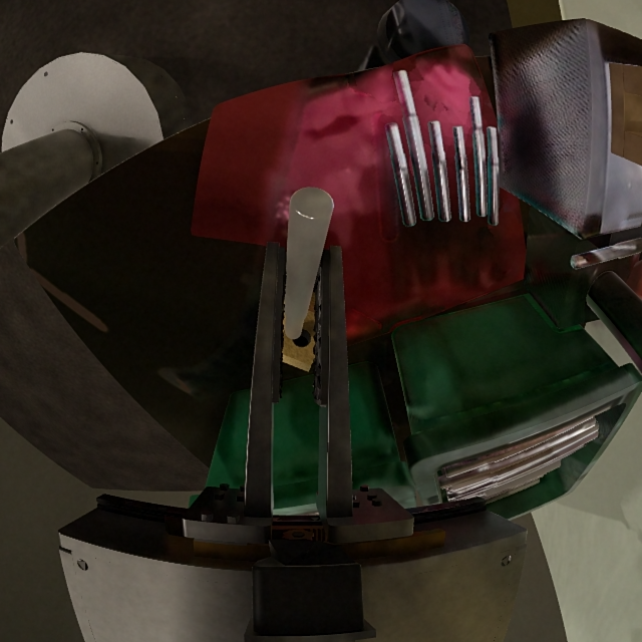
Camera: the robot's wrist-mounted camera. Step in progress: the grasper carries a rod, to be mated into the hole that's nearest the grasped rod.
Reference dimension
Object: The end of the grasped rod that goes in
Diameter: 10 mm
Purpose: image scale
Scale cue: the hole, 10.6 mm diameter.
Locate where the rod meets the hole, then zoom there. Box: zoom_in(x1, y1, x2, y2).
zoom_in(240, 270, 350, 380)
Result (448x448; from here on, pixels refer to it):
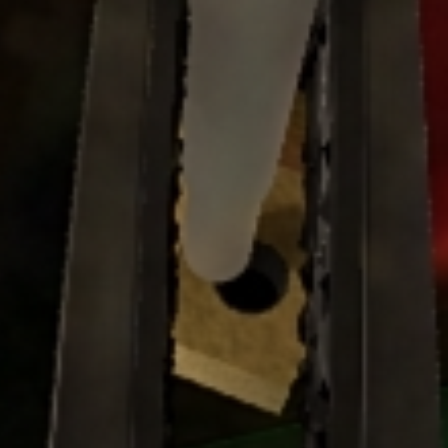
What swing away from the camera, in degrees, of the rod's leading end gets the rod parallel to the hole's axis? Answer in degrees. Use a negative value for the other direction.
0
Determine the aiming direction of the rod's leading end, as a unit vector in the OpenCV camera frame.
[-0.12, 0.30, 0.95]
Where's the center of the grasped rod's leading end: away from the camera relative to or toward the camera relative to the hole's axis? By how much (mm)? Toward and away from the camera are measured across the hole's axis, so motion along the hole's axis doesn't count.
Away, 2 mm
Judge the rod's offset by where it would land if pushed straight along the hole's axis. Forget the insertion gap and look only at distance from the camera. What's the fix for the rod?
Move it toward the camera.
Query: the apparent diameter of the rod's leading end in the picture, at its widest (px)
67 px
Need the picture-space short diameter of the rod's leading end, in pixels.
63 px
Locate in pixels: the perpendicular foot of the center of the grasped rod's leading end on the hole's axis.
[251, 273]
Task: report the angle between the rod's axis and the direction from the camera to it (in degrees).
16°
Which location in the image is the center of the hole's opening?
[251, 277]
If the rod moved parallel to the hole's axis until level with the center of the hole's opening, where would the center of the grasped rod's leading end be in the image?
[216, 255]
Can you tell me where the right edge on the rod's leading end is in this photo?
[249, 257]
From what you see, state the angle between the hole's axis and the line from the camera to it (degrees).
15°
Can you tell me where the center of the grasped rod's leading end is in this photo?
[216, 251]
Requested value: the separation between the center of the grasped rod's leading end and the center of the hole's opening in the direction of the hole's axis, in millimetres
2 mm
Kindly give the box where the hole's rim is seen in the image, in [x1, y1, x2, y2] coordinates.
[216, 244, 285, 311]
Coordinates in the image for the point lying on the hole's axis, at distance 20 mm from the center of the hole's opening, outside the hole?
[259, 240]
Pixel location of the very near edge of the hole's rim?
[245, 311]
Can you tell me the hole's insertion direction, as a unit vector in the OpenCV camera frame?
[-0.12, 0.31, 0.95]
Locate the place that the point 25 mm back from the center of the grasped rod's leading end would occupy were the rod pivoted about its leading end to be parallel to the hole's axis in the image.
[223, 199]
